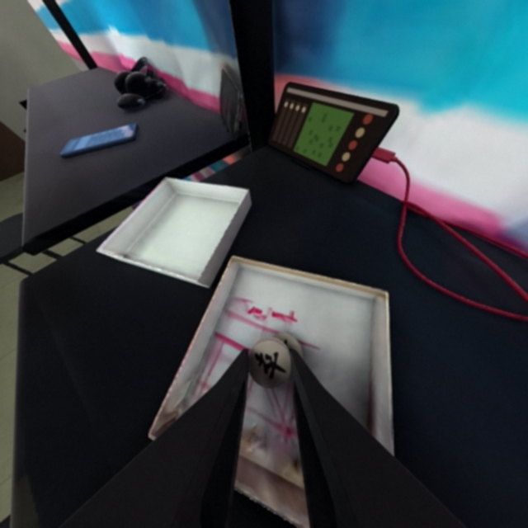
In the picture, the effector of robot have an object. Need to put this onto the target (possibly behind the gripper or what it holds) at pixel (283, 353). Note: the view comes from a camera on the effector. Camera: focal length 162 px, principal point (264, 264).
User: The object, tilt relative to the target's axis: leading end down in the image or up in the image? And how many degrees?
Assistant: 18.3 deg up
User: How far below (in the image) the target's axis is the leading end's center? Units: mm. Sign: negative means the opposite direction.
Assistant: 2.2
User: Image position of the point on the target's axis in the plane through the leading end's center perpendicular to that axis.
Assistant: (283, 353)
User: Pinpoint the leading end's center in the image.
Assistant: (269, 357)
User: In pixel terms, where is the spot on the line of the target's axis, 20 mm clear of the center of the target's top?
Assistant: (283, 353)
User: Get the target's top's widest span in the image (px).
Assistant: 44
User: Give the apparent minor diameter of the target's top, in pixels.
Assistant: 38
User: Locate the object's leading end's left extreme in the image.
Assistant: (249, 358)
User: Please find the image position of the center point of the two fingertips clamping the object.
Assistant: (269, 357)
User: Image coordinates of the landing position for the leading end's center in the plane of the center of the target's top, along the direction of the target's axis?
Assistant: (270, 357)
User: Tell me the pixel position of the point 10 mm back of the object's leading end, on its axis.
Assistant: (269, 363)
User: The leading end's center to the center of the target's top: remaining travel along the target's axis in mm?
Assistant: Unclear from nearly end-on: probably 2 to 16 mm. A look from the side would settle it.
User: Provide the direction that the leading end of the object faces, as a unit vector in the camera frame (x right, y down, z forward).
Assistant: [0.04, 0.19, 0.98]
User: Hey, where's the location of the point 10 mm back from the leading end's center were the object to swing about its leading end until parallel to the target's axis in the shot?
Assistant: (268, 357)
